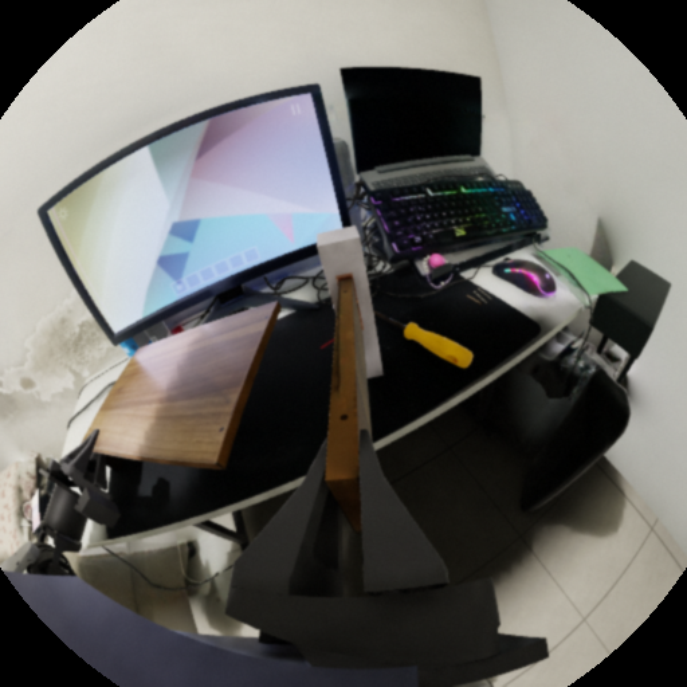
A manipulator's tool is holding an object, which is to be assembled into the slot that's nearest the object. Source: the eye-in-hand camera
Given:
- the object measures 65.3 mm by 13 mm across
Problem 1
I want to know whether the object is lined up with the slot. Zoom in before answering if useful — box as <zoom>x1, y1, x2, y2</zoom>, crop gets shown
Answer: <zoom>190, 190, 530, 530</zoom>
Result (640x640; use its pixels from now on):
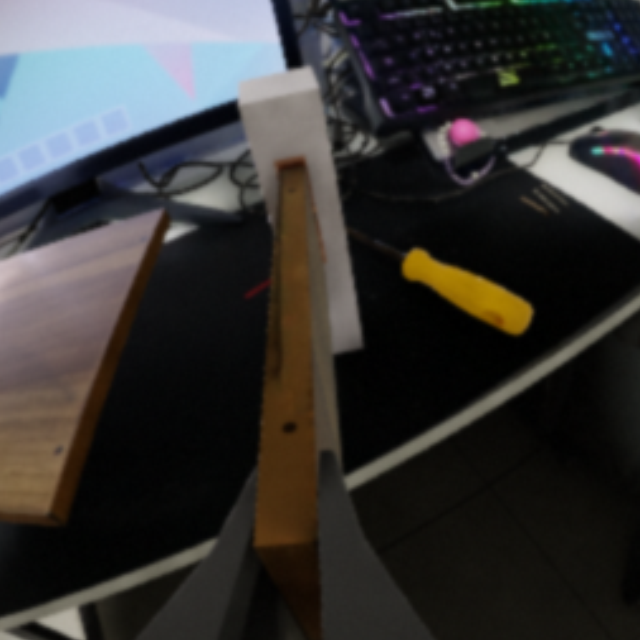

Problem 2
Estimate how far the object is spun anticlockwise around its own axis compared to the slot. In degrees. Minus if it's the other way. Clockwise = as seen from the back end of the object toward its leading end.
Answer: 0

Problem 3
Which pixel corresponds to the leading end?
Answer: (303, 223)

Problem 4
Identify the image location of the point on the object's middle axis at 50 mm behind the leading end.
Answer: (305, 270)

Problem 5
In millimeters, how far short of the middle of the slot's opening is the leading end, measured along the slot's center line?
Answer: Unclear from this far: about 0 to 26 mm. A closer look would settle it.

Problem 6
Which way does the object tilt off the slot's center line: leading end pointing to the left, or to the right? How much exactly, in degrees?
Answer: right, 4°

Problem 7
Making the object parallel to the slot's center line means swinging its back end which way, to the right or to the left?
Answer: right

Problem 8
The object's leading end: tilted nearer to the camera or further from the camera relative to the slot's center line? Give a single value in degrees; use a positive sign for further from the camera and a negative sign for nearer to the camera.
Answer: 9

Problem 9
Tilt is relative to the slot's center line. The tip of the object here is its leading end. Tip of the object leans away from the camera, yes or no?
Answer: Yes

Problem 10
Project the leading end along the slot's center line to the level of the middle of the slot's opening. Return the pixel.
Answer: (302, 215)

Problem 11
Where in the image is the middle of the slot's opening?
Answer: (302, 215)

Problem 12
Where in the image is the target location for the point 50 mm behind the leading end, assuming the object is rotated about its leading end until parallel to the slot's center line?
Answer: (314, 282)

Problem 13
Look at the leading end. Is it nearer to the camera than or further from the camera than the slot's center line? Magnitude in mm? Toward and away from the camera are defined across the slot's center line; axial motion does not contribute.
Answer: further, 0.1 mm
